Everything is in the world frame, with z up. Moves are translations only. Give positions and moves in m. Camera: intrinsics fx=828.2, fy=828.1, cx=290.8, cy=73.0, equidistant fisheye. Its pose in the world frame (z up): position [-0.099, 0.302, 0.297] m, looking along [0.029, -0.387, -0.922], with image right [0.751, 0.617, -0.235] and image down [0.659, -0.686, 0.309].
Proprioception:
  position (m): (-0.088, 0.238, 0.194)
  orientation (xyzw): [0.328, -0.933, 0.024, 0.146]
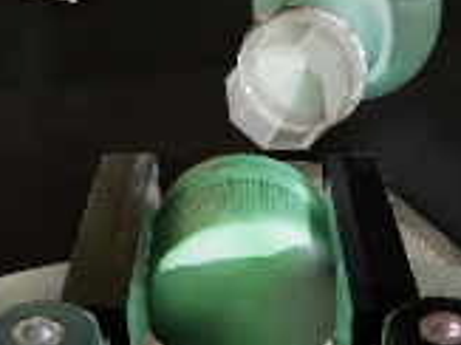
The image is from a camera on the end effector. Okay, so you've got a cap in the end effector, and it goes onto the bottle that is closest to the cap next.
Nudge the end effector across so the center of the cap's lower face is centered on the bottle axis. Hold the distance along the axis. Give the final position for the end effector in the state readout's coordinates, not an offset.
(-0.095, 0.241, 0.194)
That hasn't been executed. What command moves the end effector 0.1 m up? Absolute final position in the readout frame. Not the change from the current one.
(-0.088, 0.238, 0.294)
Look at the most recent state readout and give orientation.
[0.328, -0.933, 0.024, 0.146]
